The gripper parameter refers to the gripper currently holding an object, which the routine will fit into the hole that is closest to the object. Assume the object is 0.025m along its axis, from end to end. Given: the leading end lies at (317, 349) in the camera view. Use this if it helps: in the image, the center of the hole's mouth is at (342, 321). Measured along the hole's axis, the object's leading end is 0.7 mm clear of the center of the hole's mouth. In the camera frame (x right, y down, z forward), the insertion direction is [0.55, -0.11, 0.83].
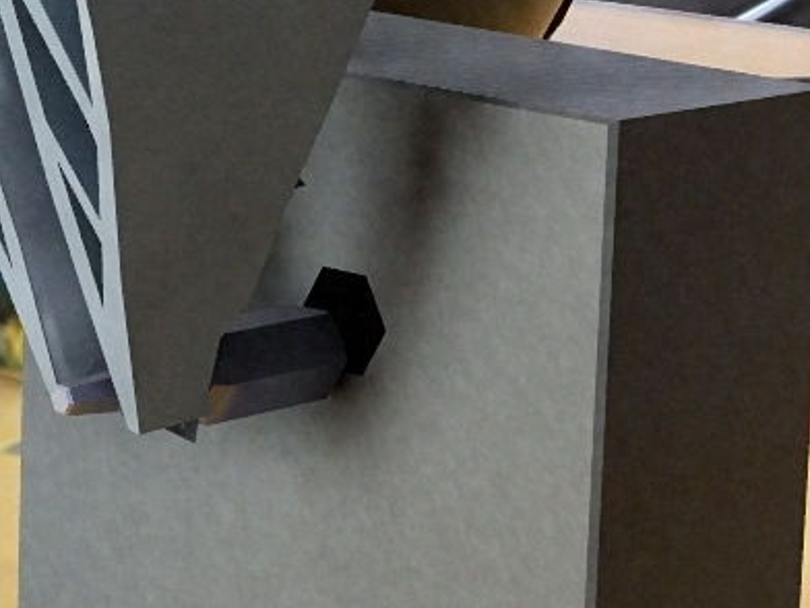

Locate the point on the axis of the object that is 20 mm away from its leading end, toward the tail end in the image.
(115, 392)
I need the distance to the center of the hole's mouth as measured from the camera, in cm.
26.7 cm
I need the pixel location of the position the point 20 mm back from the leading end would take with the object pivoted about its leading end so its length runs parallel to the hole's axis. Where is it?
(108, 394)
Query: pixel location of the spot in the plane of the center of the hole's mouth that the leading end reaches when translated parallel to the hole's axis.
(323, 348)
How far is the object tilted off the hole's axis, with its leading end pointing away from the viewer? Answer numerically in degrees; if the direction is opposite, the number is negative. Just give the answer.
2
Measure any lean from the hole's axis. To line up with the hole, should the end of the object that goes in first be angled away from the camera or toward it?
toward
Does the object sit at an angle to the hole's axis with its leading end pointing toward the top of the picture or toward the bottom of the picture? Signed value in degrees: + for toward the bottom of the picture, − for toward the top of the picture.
0
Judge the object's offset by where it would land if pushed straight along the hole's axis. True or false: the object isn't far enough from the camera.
False
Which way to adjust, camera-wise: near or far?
Near.
